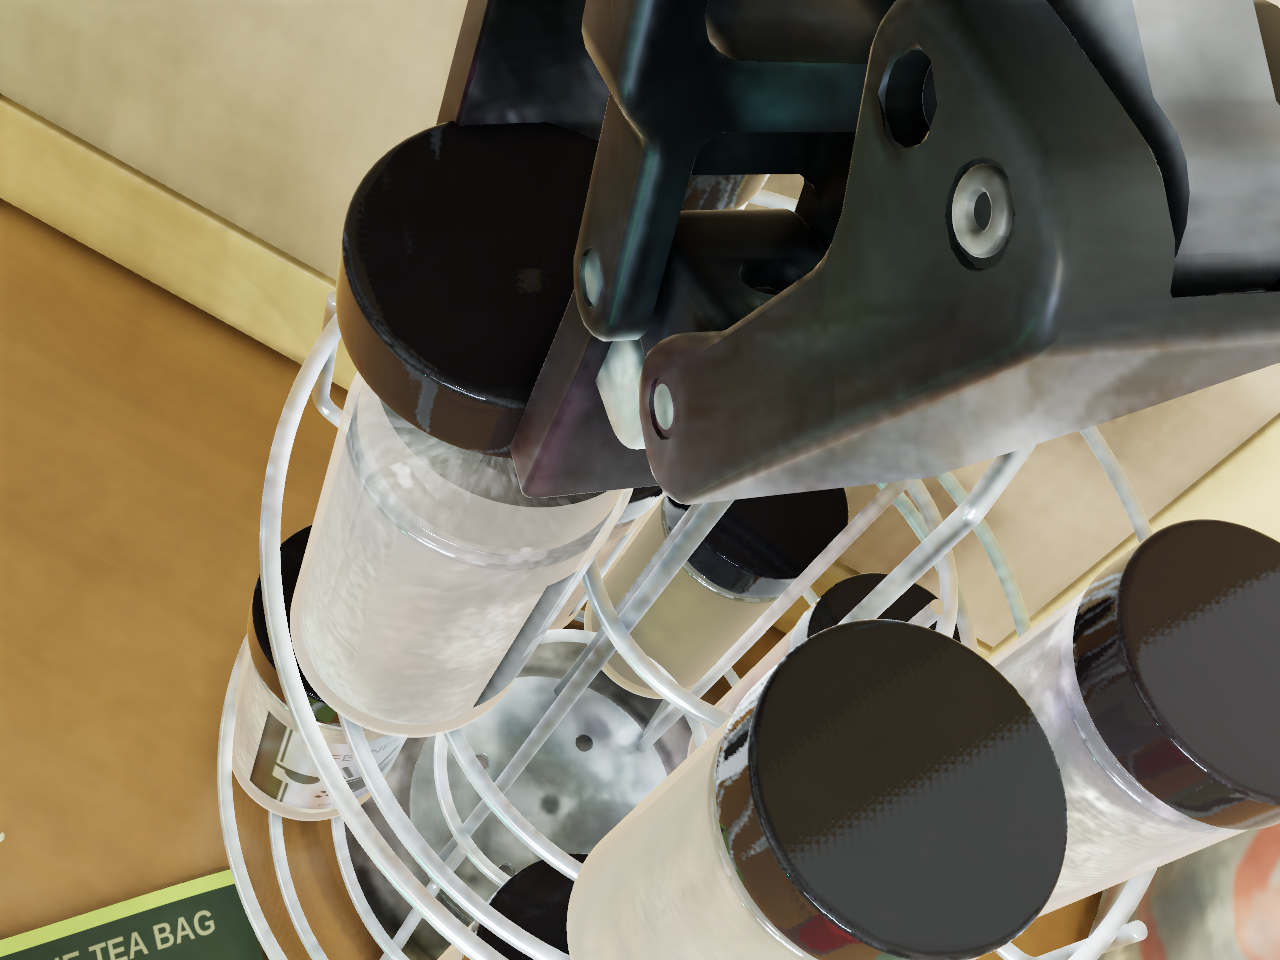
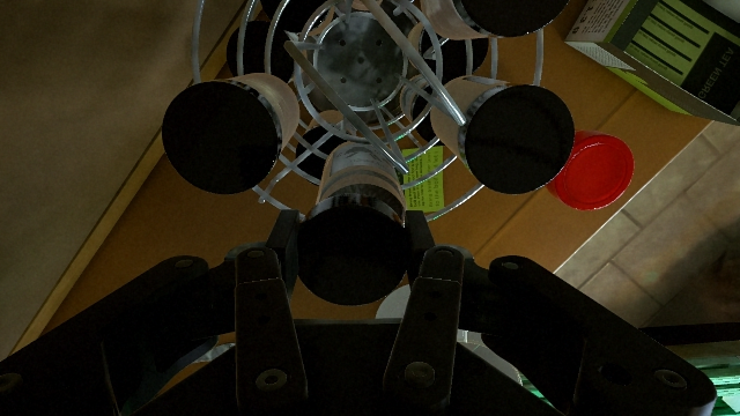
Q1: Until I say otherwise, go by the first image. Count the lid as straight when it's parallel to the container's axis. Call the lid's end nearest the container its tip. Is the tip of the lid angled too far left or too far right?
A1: Too far right
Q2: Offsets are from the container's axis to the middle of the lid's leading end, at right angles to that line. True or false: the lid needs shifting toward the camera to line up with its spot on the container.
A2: True
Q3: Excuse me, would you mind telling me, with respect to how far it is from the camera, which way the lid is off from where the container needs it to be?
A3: Too far from the camera
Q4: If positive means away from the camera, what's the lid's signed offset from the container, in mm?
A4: +2 mm
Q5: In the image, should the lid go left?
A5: No
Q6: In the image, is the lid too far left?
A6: Yes
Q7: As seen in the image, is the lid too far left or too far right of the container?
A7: Too far left
